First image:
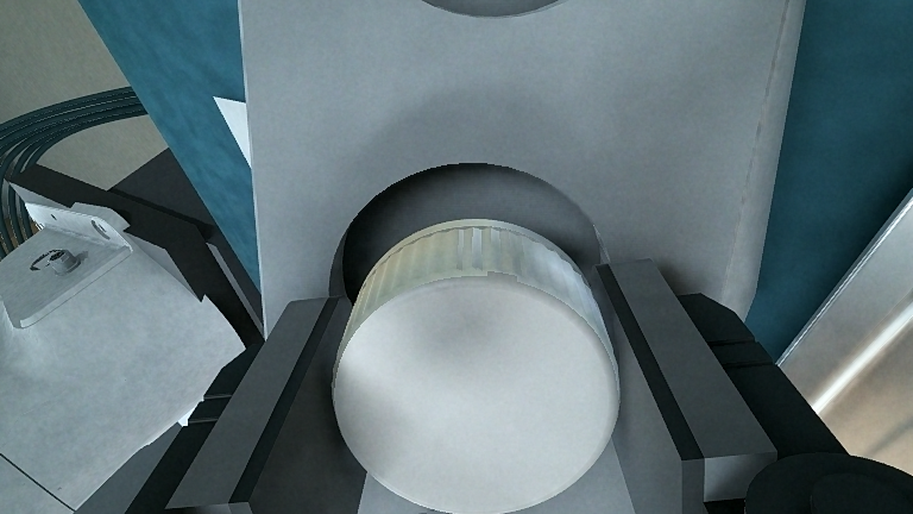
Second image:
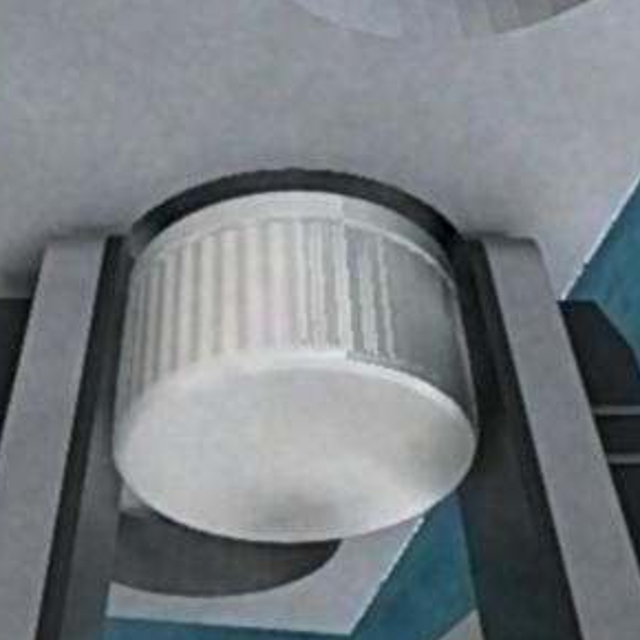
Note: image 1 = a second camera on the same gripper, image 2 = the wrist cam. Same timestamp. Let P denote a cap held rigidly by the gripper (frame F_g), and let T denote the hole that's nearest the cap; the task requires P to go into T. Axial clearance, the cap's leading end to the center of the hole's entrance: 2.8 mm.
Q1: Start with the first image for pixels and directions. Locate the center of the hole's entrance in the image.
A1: (471, 303)
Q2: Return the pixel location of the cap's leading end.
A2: (475, 334)
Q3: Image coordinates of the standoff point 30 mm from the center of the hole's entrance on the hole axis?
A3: (471, 448)
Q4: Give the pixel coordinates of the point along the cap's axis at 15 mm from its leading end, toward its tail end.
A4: (475, 400)
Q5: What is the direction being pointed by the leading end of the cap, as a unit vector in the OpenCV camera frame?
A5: [0.03, -0.37, 0.93]
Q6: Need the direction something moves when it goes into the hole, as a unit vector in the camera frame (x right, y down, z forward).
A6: [0.02, -0.37, 0.93]
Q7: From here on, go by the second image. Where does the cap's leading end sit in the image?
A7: (291, 299)
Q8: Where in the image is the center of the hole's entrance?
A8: (291, 295)
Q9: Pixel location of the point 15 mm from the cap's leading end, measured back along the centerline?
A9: (295, 448)
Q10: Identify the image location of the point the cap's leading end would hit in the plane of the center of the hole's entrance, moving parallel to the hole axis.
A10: (291, 275)
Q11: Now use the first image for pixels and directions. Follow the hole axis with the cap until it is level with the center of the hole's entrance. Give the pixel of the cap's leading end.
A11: (475, 324)
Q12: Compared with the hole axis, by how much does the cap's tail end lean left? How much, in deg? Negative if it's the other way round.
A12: 0.5
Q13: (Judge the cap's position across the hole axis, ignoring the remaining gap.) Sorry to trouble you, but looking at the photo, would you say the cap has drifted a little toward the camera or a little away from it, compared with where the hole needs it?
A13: away
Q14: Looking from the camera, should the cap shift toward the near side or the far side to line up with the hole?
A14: Near side
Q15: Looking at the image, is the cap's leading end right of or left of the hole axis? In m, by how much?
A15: right, 0.0006 m
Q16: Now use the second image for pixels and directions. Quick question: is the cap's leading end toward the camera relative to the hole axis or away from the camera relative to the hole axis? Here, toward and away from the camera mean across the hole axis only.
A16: toward
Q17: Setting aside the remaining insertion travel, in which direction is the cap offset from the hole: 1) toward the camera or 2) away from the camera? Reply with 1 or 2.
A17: 1
